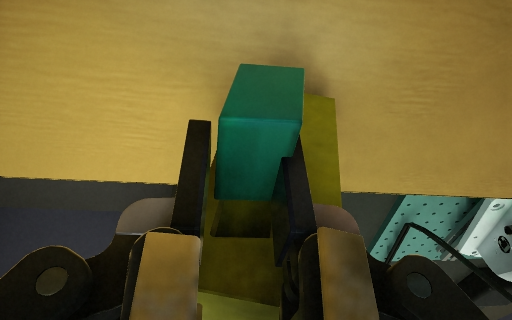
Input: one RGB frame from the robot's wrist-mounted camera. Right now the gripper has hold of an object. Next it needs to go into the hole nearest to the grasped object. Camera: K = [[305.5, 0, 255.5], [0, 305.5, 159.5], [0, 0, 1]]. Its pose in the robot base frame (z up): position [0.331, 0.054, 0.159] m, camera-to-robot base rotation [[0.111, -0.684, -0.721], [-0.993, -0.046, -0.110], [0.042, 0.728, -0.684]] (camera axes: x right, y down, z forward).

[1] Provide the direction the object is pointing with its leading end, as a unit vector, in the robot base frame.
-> [-1.00, -0.01, 0.05]
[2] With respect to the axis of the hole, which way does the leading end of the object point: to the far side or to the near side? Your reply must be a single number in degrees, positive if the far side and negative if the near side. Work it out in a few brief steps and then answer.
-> Leading end at [253, 169]
30 mm back along its center line: [262, 99]
If it were straight, that would be at [263, 102]
The difference has a component of 2.9 px to the far side
At about 1.96 px/mm, that's 2.9 / 1.96 = 1.5 mm
Its rear end leans asin(1.5 / 30) = 3° that way, so its leading end points to the near side
So: -3
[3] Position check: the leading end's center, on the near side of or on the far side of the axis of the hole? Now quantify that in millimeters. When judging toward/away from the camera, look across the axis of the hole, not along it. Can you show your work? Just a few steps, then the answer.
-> Leading end at [253, 169], hole at [248, 201]
Gap along the axis ≈ 16.6 mm
Pushed straight in, it lands at [248, 196]
Its miss has a component of 5.3 px to the far side
Scale that way ≈ 2.01 px/mm
Offset = 5.3 / 2.01 = 2.6 mm
So: 2.6 mm to the far side
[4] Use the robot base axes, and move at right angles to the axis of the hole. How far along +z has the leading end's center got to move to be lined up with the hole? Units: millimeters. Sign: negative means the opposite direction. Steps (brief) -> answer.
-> Move right ≈ 0.3 mm, along [0.00, -0.99, 0.15]
Move to the far side ≈ -2.6 mm, along [0.00, -0.15, -0.99]
z: 0.3 × 0.15 + -2.6 × -0.99 = 2.6 mm
So: +2.6
